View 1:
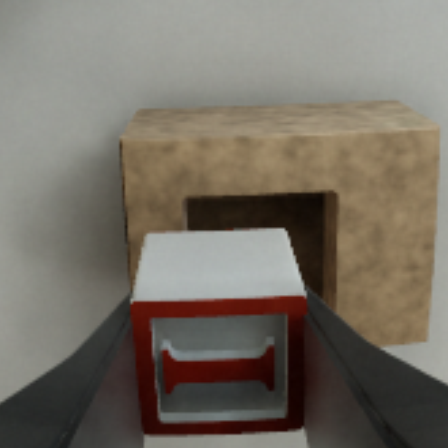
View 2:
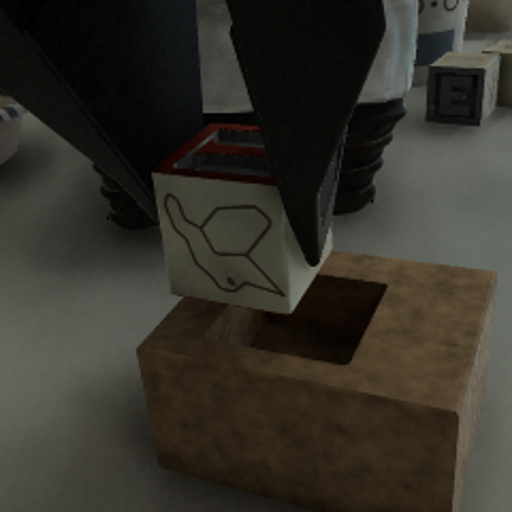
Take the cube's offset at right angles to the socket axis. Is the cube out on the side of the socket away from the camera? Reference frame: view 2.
Yes
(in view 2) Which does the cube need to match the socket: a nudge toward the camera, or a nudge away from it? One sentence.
It needs a nudge toward the camera.
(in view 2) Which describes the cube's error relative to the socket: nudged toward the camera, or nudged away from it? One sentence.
It's nudged away from the camera.
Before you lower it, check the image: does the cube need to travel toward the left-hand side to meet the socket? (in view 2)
No
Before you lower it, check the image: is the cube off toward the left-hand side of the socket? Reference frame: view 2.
Yes
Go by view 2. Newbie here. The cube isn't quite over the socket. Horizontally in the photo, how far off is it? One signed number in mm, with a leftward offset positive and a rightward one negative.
+10 mm
